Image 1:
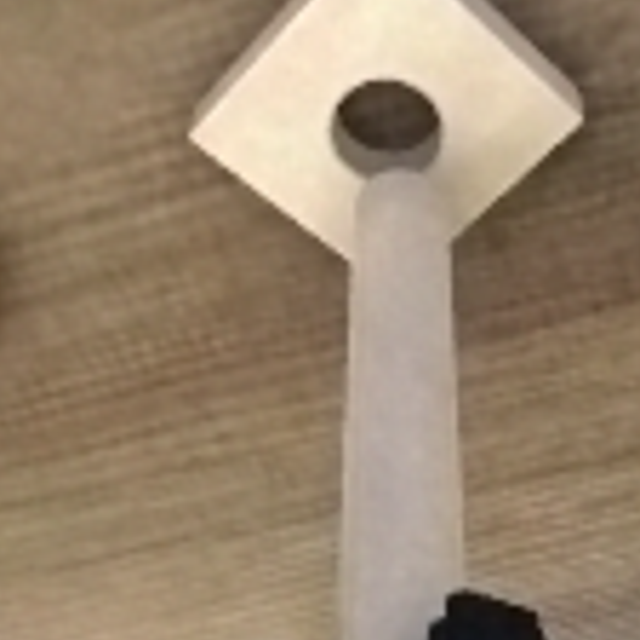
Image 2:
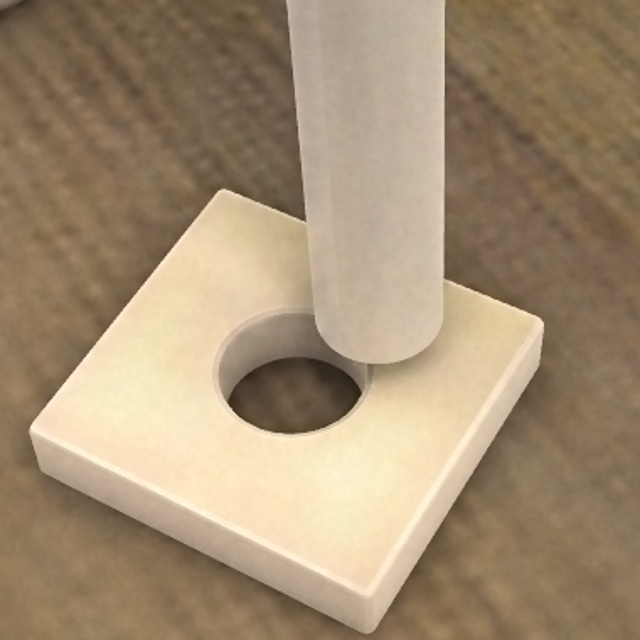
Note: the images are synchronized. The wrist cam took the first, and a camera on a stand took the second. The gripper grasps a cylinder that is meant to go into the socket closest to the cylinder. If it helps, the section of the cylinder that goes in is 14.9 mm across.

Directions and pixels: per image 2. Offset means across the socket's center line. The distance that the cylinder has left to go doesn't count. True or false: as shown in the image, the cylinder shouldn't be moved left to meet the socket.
False

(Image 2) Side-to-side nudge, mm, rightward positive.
-10.2 mm

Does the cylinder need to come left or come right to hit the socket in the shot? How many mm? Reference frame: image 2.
Left, 10.2 mm

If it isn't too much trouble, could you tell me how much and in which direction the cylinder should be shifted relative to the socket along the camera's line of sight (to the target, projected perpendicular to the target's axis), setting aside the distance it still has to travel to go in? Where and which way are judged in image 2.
4.3 mm toward the camera

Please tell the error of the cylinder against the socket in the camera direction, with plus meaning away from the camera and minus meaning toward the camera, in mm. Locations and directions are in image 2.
+4.3 mm
